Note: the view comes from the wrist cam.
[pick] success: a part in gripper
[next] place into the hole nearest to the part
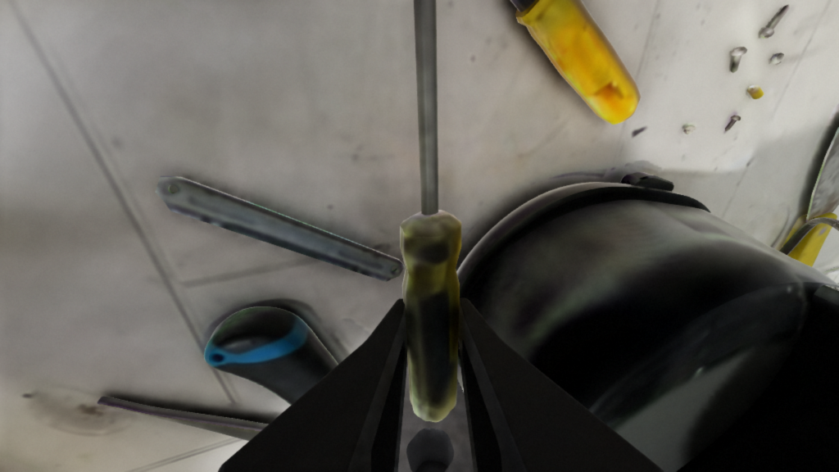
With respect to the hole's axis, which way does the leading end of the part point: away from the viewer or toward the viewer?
toward
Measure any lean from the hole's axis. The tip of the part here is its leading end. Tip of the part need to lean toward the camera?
No
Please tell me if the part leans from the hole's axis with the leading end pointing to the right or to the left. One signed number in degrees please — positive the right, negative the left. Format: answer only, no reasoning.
-1
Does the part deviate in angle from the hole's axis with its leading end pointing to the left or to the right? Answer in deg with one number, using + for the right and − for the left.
-1
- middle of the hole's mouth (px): (430, 451)
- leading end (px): (433, 408)
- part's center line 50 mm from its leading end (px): (431, 316)
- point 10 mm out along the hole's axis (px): (429, 440)
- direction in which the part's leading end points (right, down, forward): [0.04, 0.90, 0.43]
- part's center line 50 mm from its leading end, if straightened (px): (430, 324)
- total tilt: 4 degrees
